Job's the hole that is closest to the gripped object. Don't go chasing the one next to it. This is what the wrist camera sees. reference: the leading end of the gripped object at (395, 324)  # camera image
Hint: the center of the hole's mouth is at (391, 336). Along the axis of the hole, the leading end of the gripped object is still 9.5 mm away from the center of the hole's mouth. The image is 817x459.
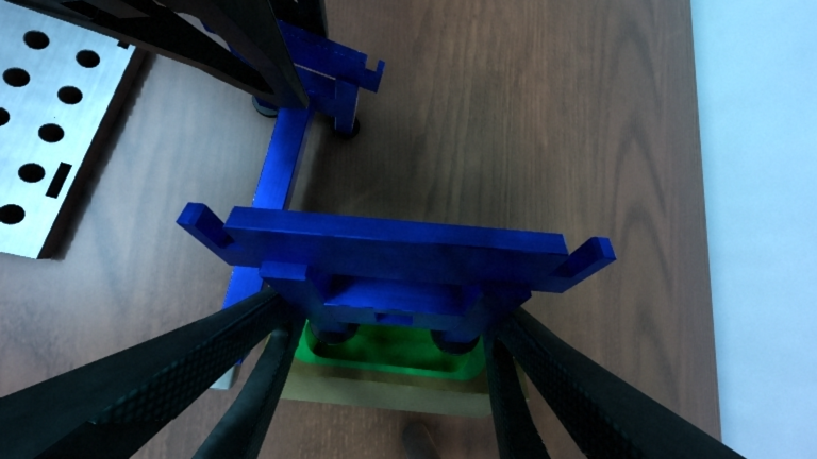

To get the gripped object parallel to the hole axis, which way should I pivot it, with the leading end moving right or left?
left

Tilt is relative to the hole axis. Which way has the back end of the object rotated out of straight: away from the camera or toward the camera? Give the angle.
Toward the camera, 12°

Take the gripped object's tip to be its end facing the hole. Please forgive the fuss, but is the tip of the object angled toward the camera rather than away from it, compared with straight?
No

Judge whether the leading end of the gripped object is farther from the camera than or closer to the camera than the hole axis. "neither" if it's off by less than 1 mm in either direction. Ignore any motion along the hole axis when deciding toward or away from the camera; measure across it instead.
farther

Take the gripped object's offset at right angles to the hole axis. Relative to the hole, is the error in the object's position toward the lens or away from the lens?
Away from the lens
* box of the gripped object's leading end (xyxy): [312, 295, 478, 355]
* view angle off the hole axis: 21°
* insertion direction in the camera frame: [-0.19, 0.65, 0.73]
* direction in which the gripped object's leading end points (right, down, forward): [-0.05, 0.53, 0.85]
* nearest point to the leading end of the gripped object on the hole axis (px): (394, 328)
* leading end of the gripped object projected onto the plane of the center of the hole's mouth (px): (392, 332)
